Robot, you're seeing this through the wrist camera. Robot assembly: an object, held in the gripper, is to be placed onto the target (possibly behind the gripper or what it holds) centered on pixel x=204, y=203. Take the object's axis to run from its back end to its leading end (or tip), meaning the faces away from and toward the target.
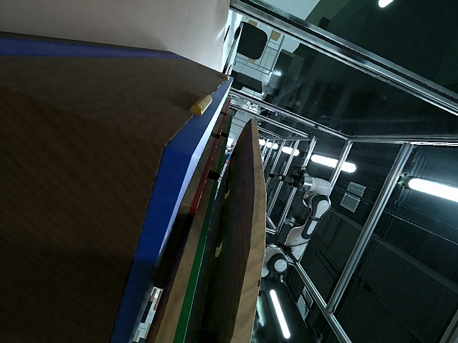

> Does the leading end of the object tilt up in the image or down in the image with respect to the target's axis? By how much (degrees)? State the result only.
up, 0.6 deg
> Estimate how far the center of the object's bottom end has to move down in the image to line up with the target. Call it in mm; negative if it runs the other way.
-1.3
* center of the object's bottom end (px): (223, 211)
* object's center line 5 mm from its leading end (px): (228, 213)
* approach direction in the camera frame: [-0.93, -0.35, -0.11]
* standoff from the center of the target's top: 17.6 mm
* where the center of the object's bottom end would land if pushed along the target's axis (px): (204, 205)
